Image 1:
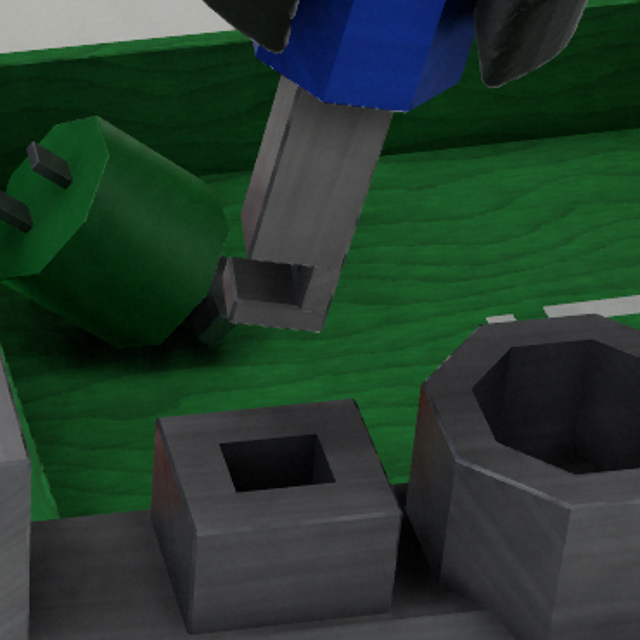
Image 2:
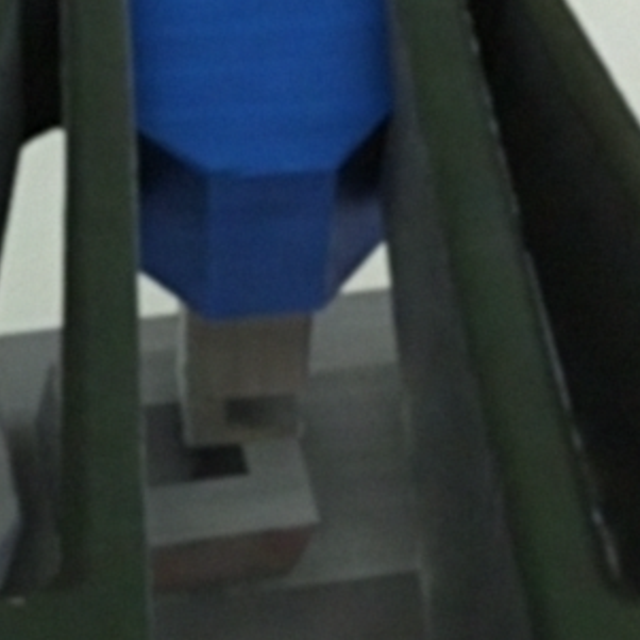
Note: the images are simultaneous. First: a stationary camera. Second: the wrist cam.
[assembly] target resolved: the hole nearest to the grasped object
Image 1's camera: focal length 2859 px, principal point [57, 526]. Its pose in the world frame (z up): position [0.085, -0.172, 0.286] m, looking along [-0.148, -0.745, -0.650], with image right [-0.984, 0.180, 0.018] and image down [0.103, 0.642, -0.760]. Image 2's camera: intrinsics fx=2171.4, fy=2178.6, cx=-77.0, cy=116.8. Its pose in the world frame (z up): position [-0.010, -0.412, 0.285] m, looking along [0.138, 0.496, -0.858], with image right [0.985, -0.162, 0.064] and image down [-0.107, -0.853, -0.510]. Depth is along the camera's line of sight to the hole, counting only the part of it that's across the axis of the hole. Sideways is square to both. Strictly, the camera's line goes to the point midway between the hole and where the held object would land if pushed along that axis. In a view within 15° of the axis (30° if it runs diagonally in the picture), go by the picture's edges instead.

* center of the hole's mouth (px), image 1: [277, 463]
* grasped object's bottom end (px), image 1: [271, 306]
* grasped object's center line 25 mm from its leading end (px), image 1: [347, 62]
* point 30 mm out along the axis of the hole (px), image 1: [303, 168]
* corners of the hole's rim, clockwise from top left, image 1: [218, 443], [317, 433], [336, 482], [236, 493]
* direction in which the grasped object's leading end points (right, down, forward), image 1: [-0.18, 0.70, 0.69]
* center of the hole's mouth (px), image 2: [184, 441]
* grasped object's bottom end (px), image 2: [239, 405]
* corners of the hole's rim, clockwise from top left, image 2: [119, 407], [229, 393], [250, 475], [138, 490]
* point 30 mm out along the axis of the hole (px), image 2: [262, 262]
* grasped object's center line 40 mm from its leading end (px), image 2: [252, 69]
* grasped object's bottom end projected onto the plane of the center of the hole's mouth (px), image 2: [203, 480]
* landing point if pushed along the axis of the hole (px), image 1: [260, 439]
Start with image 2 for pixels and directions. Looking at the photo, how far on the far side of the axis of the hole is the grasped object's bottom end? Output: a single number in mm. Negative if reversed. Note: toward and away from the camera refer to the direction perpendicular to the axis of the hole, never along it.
-2
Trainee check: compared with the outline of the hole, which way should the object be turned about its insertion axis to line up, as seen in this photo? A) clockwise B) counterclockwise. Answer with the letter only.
B
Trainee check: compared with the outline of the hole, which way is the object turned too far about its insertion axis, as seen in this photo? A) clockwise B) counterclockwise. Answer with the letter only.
A
